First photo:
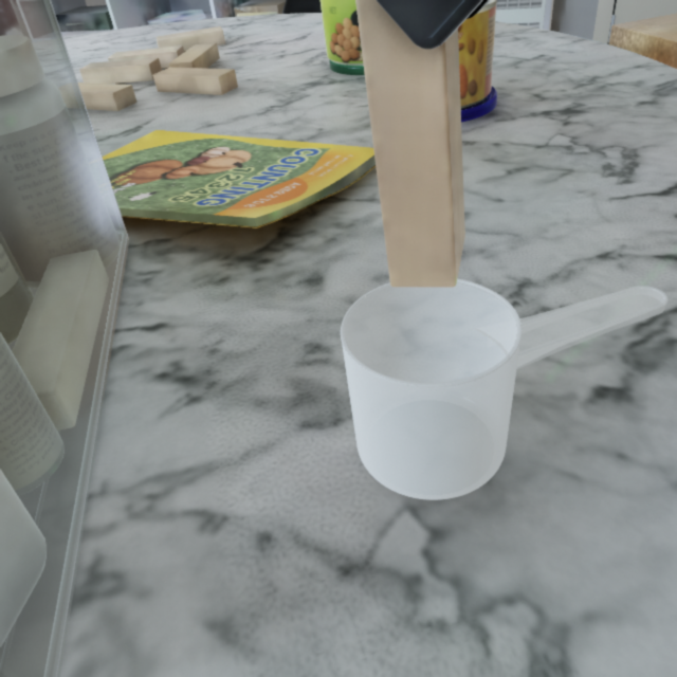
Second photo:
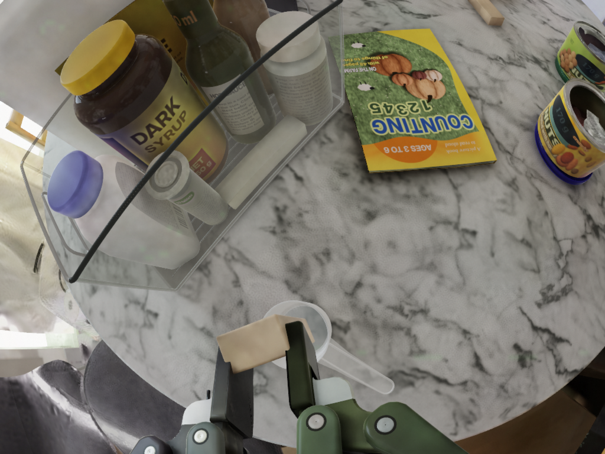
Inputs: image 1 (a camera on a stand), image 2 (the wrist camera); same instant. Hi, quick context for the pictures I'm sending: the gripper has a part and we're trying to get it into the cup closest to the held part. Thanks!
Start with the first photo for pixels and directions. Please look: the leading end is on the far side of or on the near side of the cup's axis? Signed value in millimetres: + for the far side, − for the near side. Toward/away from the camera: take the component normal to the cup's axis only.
1.8
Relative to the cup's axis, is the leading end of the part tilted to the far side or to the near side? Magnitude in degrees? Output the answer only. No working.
2 deg to the near side
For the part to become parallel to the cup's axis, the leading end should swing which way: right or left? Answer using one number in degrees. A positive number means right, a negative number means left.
-3
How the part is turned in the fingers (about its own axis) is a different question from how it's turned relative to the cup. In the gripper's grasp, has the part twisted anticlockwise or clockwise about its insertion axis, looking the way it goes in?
Anticlockwise
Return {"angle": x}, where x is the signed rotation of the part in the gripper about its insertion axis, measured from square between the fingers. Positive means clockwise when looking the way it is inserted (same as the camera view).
{"angle": -8}
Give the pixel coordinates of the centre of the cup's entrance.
x=428, y=324
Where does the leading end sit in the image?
x=429, y=261
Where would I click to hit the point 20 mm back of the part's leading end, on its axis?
x=423, y=185
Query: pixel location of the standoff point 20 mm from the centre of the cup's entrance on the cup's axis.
x=428, y=258
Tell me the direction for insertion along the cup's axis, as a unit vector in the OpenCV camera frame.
[0.10, 0.78, 0.61]
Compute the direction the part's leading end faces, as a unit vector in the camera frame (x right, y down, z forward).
[0.16, 0.80, 0.58]
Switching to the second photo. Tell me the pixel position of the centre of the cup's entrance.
x=293, y=335
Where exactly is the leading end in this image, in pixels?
x=291, y=337
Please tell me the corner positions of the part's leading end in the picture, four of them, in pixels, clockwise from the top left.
x=267, y=333, x=305, y=318, x=315, y=341, x=277, y=356
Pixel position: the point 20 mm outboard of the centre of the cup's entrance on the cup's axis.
x=287, y=339
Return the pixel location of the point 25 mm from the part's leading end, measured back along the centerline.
x=282, y=339
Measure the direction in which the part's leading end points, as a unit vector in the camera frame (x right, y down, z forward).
[0.15, 0.32, 0.94]
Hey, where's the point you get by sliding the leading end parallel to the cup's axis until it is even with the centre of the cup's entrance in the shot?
x=296, y=334
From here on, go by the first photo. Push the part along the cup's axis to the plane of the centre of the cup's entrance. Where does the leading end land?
x=430, y=320
